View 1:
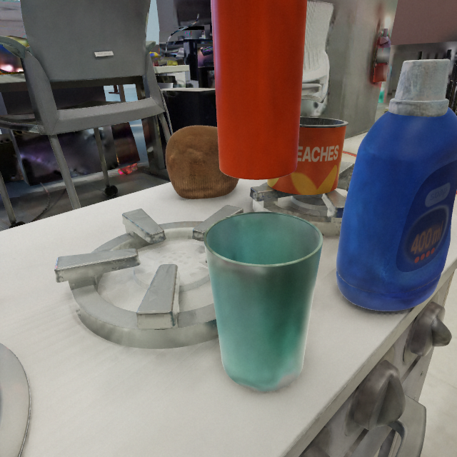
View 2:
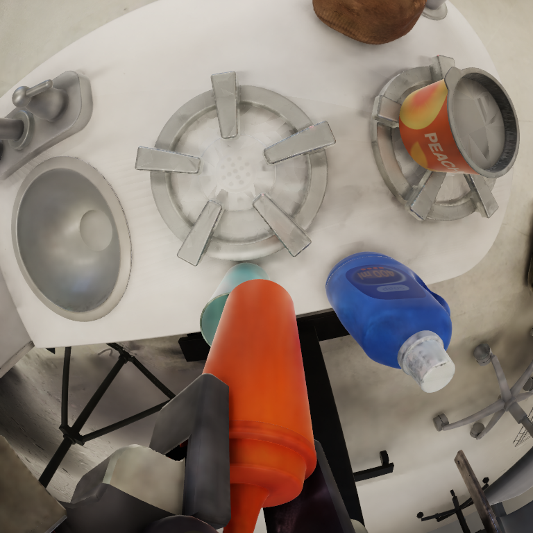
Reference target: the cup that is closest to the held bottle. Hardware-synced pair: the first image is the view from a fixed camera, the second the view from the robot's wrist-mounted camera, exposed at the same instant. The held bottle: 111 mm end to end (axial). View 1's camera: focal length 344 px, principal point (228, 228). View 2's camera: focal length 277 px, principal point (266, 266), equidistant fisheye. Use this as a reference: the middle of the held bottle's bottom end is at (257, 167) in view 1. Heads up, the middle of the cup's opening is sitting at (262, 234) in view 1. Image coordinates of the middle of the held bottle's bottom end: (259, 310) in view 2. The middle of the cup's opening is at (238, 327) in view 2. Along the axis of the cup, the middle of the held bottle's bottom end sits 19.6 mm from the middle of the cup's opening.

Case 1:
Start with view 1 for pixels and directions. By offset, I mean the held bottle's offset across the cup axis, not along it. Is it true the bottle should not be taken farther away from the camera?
Yes

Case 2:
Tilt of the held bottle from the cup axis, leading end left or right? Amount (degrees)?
0 deg

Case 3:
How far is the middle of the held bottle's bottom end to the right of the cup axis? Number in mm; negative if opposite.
-1.9

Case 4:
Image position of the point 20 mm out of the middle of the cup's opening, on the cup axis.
(262, 186)

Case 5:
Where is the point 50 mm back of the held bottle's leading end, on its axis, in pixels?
(258, 39)

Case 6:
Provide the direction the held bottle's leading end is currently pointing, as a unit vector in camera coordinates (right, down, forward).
[0.03, 0.89, 0.45]

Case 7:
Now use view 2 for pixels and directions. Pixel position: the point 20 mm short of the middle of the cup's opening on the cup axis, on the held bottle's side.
(234, 347)

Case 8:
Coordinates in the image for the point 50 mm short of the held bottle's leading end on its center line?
(253, 379)

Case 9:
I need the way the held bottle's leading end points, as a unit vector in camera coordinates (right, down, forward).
[0.02, -0.34, 0.94]

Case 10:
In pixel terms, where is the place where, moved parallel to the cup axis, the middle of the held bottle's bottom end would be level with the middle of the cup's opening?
(260, 293)

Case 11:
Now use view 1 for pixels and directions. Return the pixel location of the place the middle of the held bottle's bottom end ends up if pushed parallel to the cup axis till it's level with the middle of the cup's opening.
(257, 208)
